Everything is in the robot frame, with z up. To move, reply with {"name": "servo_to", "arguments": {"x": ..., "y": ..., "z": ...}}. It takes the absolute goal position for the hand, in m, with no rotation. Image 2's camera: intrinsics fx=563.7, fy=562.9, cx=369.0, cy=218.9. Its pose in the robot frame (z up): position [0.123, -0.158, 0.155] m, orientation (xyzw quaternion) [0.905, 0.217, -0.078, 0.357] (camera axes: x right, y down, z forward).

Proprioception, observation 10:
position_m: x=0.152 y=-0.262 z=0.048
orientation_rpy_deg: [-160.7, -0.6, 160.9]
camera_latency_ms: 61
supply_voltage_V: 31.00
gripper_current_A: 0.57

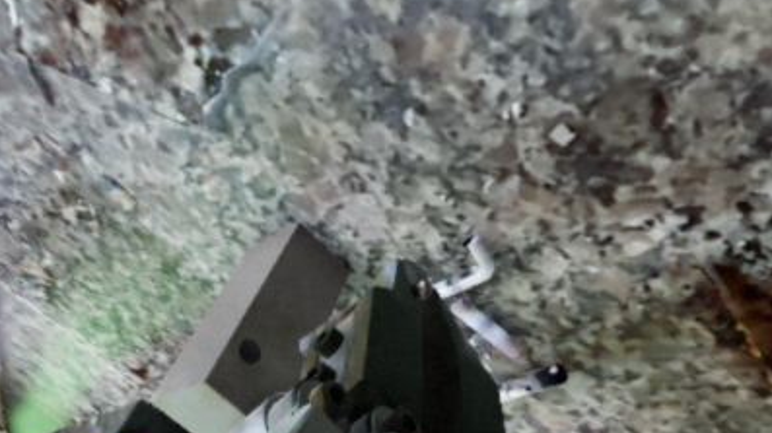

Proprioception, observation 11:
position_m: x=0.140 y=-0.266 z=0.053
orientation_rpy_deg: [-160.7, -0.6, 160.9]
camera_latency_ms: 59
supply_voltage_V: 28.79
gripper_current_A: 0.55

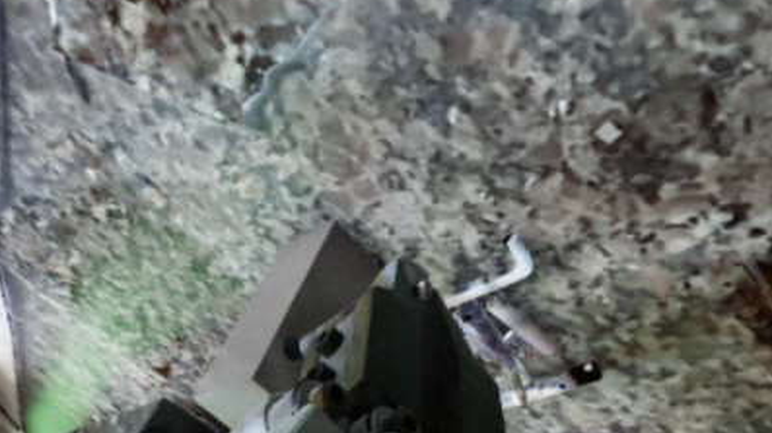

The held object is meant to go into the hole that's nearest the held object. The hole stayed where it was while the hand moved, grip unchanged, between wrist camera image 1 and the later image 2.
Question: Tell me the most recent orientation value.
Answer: [-160.7, -0.6, 160.9]
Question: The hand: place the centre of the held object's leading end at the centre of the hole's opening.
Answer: {"name": "servo_to", "arguments": {"x": 0.136, "y": -0.273, "z": 0.051}}
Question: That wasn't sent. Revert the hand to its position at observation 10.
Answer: {"name": "servo_to", "arguments": {"x": 0.152, "y": -0.262, "z": 0.048}}
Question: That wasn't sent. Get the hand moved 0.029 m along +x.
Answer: {"name": "servo_to", "arguments": {"x": 0.169, "y": -0.266, "z": 0.053}}
